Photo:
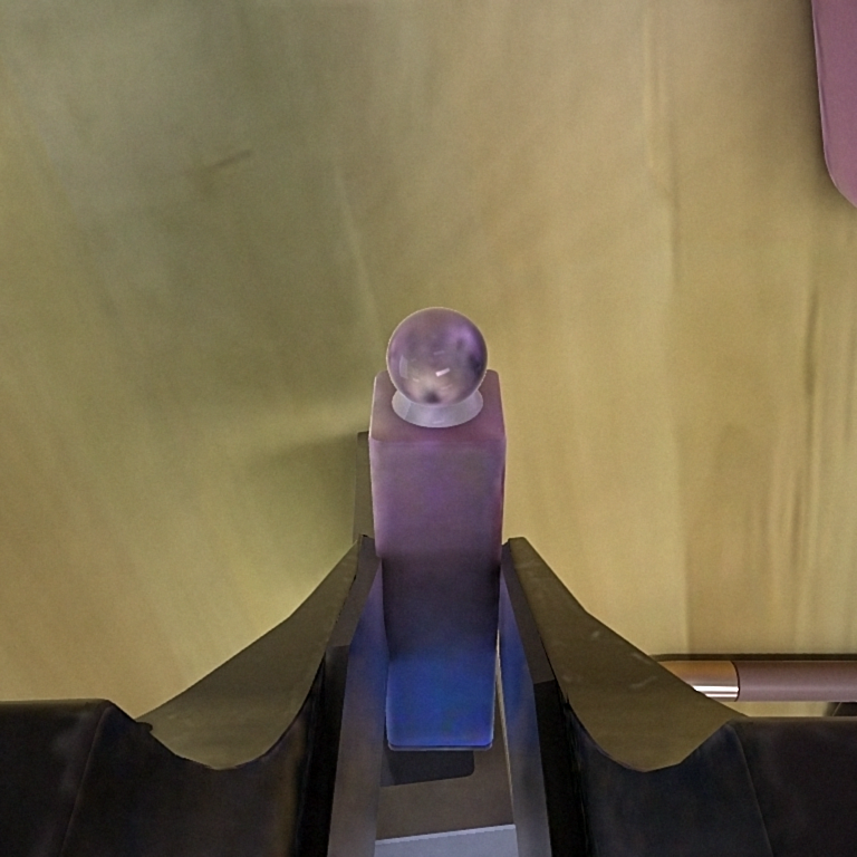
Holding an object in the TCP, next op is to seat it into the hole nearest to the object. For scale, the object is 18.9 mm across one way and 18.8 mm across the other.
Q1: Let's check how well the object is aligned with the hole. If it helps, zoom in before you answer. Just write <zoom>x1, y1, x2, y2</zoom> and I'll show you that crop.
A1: <zoom>180, 377, 660, 857</zoom>
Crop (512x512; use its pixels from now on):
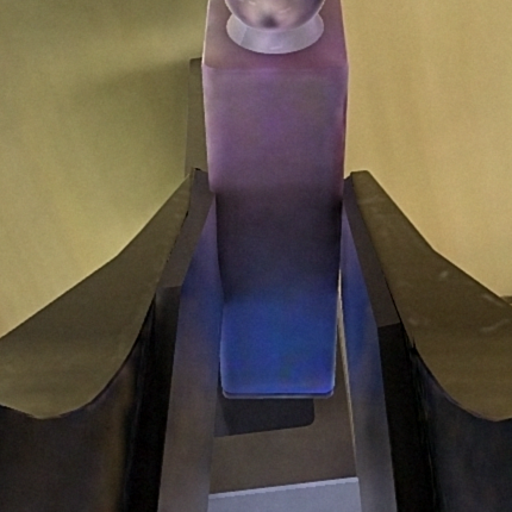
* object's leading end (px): (277, 353)
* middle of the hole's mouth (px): (258, 384)
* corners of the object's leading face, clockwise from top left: (226, 311), (328, 310), (333, 399), (222, 399)
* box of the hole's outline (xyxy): [204, 334, 315, 438]
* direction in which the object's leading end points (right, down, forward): [0.01, 0.82, 0.58]
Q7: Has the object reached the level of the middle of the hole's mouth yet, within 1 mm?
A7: no
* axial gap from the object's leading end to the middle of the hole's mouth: 9 mm
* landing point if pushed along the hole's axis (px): (285, 386)
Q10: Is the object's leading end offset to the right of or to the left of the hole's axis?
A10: right
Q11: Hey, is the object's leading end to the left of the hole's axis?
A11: no
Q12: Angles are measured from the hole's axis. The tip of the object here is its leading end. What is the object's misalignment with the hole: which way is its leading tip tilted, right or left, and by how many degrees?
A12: Left, 7 degrees
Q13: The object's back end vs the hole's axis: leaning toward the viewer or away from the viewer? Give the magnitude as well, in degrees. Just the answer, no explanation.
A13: 2° toward
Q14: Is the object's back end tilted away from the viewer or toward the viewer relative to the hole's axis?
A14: toward
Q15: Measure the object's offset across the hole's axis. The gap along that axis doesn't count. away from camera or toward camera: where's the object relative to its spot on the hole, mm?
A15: toward camera, 2 mm
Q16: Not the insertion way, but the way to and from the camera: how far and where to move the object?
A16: 2 mm farther from the camera
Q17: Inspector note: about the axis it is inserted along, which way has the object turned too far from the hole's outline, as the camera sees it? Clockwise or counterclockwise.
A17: clockwise
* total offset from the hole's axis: 5 mm
